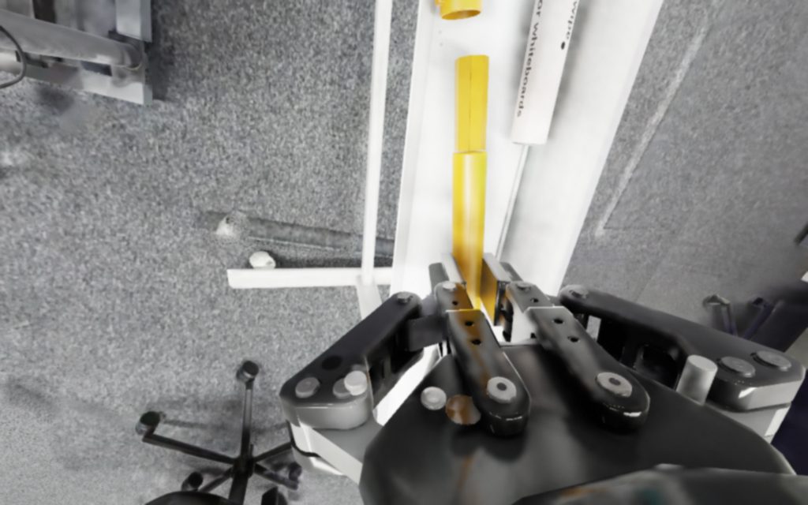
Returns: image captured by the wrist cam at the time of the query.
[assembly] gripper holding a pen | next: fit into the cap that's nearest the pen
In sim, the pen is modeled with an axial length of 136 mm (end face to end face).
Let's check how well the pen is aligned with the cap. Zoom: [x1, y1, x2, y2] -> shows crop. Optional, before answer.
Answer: [360, 0, 580, 220]
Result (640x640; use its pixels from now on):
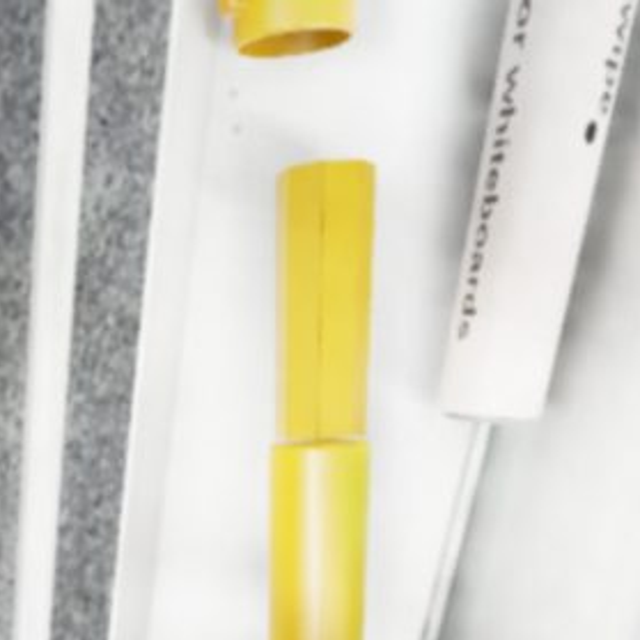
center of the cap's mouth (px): (294, 43)
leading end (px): (325, 170)
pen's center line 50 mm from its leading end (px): (317, 530)
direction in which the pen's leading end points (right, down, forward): [-0.05, -0.93, -0.36]
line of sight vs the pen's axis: 80 degrees
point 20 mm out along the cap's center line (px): (294, 216)
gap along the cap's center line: 14.7 mm
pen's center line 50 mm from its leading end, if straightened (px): (320, 524)
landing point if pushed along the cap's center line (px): (327, 41)
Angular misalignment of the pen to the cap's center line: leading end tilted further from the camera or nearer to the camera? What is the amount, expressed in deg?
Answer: further, 6 degrees
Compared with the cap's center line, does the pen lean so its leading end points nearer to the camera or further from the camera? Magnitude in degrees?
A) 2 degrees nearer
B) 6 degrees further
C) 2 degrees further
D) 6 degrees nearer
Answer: B
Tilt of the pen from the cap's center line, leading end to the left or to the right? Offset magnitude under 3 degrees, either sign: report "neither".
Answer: neither
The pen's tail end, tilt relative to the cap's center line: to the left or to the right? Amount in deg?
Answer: left, 1 degree
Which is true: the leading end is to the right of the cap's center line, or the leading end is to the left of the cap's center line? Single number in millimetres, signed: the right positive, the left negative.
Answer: 4.3
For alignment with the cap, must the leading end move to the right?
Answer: no
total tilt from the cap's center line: 6 degrees
